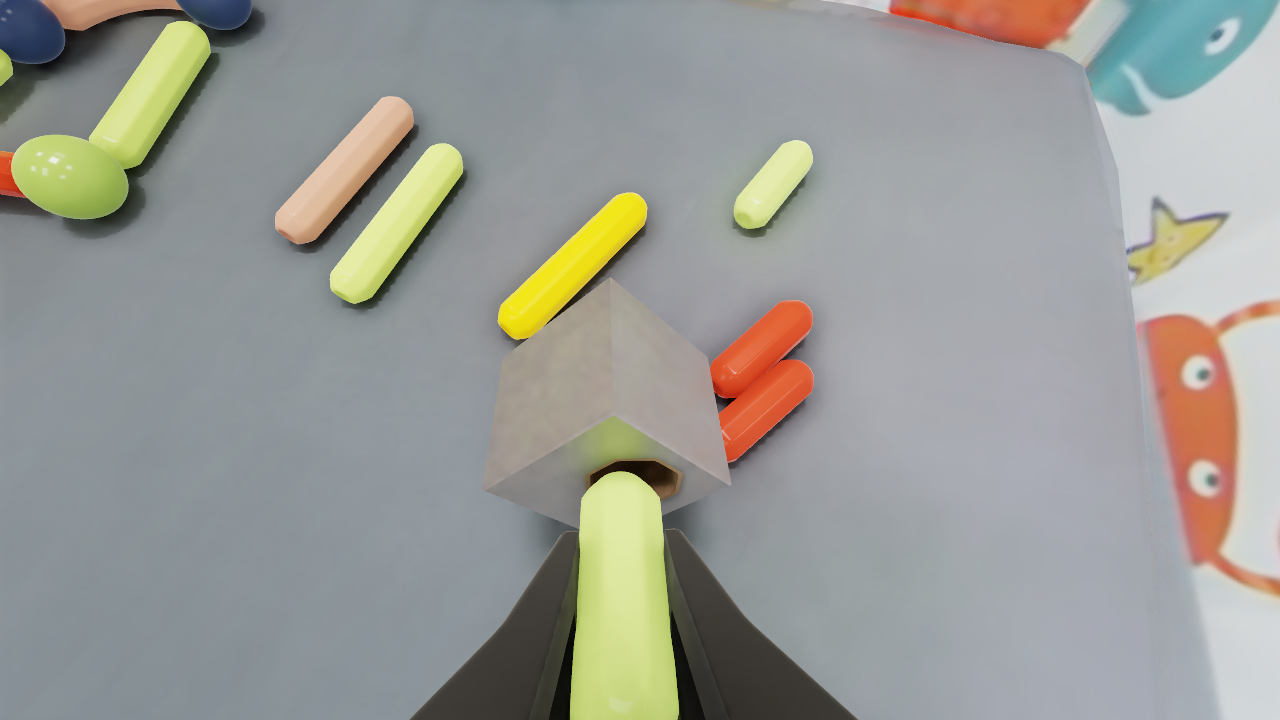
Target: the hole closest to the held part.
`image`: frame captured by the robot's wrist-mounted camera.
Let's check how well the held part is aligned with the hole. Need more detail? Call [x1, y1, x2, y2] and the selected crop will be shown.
[320, 260, 780, 720]
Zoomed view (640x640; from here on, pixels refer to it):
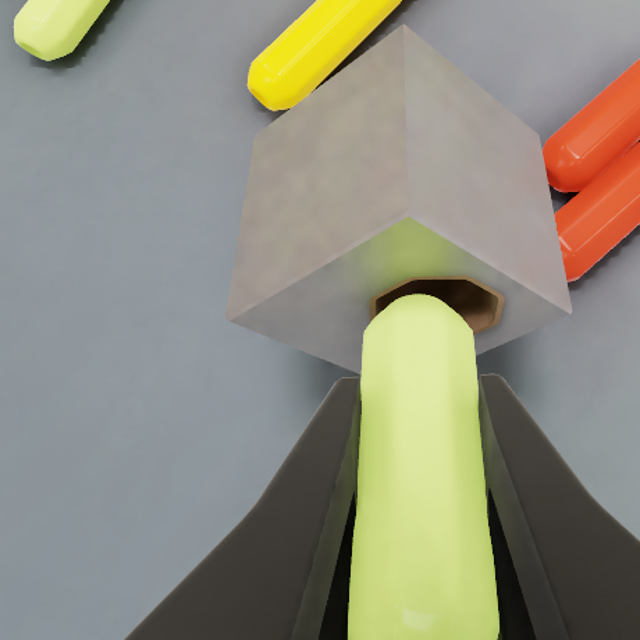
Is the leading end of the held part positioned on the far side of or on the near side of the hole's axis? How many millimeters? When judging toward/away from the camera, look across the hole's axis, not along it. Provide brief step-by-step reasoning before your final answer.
Leading end at (417, 314), hole at (436, 311)
Gap along the axis ≈ 1.4 mm
Pushed straight in, it lands at (417, 307)
Its miss has a component of 5.0 px to the near side
Scale that way ≈ 2.89 px/mm
Offset = 5.0 / 2.89 = 1.7 mm
Final answer: Near side, 1.7 mm
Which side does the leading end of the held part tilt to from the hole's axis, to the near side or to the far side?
Far side
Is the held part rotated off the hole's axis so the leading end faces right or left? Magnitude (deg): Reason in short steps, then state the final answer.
Leading end at (417, 314)
30 mm back along its center line: (420, 487)
If it were straight, that would be at (423, 502)
The difference has a component of 1.9 px left
At about 7.1 px/mm, that's 1.9 / 7.1 = 0.3 mm
Its rear end leans asin(0.3 / 30) = 1° that way, so its leading end points right
Final answer: Right, 1°
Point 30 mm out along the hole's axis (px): (445, 495)
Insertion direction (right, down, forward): [-0.05, -0.74, 0.67]
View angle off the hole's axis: 61°
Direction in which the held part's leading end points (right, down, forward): [-0.04, -0.61, 0.79]
